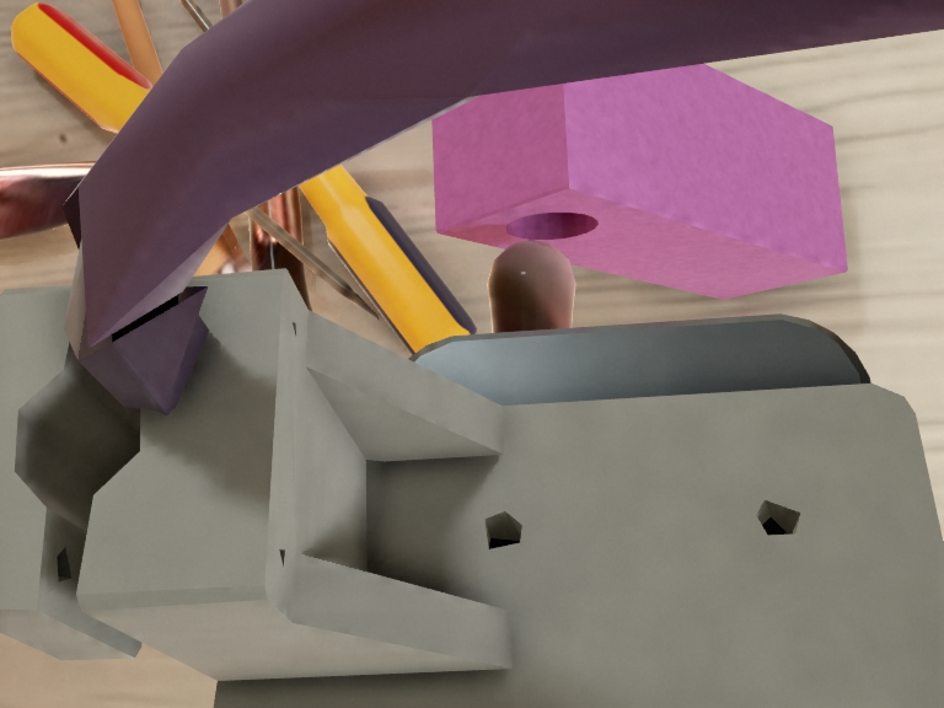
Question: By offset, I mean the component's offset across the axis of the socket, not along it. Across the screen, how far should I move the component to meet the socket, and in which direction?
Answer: 4.2 mm to the right
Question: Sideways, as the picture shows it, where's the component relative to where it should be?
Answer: Too far left
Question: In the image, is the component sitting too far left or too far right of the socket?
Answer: Left
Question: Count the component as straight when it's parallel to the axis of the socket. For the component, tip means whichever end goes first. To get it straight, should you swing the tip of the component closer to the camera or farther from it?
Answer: closer
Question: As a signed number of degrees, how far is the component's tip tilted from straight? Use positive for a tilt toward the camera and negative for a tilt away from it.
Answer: -7°
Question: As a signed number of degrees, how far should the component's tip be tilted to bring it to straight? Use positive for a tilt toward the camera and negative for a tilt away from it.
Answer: +7°
